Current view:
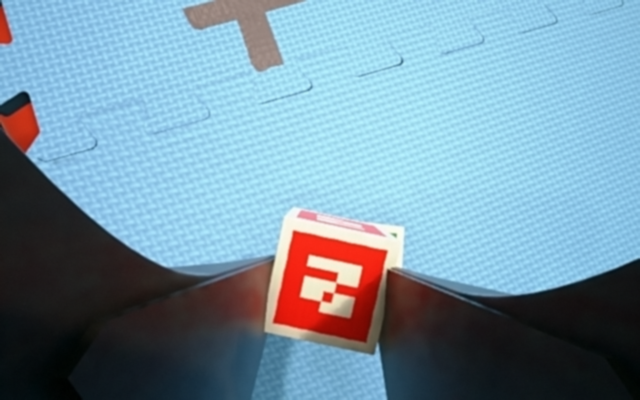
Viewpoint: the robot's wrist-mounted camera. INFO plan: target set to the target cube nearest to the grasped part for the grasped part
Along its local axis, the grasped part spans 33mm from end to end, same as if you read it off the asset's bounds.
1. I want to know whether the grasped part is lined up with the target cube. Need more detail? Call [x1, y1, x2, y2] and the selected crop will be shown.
[200, 110, 470, 380]
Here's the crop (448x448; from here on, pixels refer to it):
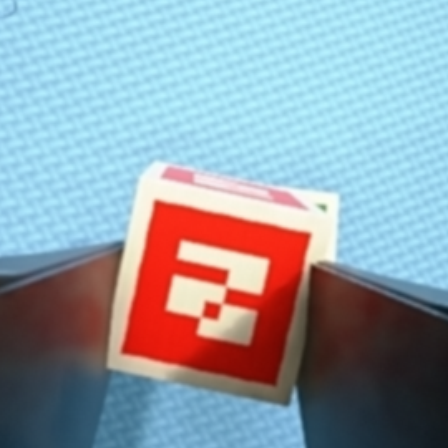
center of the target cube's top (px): (275, 249)
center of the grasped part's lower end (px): (211, 249)
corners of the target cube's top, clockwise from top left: (219, 179), (339, 193), (332, 320), (207, 309)
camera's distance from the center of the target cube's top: 15.6 cm
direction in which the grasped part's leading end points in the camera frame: [0.00, -0.06, 1.00]
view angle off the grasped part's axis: 12.8°
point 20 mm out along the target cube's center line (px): (300, 248)
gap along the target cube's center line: 20 mm
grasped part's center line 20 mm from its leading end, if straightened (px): (230, 248)
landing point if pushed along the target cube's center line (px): (197, 249)
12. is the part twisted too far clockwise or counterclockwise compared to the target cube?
clockwise
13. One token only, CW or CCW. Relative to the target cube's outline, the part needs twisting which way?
CCW
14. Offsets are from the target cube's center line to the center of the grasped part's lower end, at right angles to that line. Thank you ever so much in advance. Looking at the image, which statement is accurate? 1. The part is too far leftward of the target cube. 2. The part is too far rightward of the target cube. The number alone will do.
1
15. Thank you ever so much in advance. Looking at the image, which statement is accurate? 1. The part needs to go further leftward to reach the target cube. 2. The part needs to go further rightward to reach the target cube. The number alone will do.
2
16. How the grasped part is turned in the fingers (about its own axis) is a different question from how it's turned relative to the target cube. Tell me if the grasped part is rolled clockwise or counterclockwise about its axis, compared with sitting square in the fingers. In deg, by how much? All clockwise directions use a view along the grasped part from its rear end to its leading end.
8.1° clockwise
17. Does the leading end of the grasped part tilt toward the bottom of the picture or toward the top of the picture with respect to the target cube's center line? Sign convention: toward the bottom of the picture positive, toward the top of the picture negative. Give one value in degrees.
-13.3
